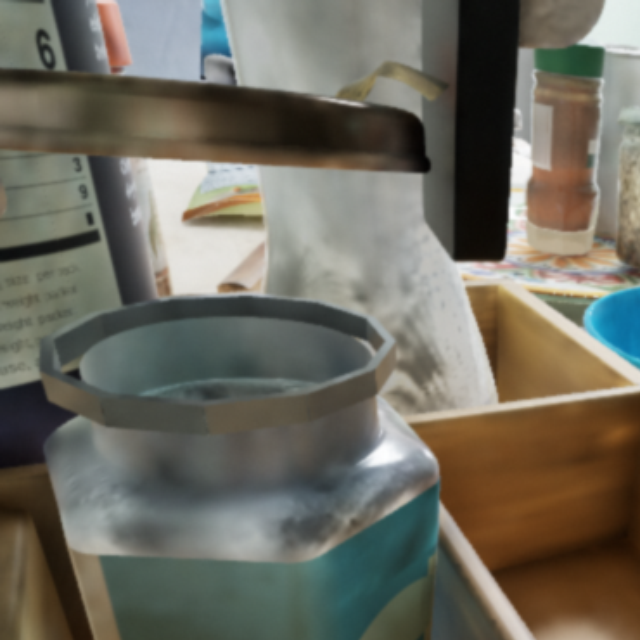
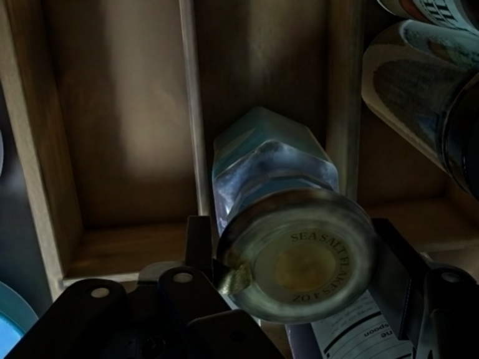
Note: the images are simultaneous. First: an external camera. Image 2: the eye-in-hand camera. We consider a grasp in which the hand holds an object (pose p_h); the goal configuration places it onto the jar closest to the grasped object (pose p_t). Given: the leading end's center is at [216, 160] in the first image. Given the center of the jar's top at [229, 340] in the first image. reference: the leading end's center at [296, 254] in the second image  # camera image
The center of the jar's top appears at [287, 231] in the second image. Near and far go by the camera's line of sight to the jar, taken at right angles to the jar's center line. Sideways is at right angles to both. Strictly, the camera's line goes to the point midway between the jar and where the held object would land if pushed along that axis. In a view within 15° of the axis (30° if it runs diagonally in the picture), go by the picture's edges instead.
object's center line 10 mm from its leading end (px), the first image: [203, 68]
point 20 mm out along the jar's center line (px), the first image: [204, 190]
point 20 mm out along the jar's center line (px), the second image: [298, 260]
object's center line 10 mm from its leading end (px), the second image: [302, 276]
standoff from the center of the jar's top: 24.4 mm
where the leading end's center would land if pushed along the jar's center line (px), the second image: [283, 218]
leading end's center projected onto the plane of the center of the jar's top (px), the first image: [246, 352]
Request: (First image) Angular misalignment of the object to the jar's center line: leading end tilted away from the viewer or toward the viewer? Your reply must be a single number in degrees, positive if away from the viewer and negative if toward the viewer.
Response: -9
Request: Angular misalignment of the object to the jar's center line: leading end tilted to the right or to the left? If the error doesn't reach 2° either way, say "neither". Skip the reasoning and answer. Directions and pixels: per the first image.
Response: neither
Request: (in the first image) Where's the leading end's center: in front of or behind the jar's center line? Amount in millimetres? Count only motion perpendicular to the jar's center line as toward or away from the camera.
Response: 5.0 mm in front
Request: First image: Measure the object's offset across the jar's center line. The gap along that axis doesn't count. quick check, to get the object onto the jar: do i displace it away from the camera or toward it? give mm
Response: away from the camera, 5.0 mm
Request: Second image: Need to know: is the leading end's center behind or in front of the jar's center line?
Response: in front
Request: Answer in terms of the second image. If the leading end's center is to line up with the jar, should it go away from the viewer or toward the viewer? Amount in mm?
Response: 5.3 mm away
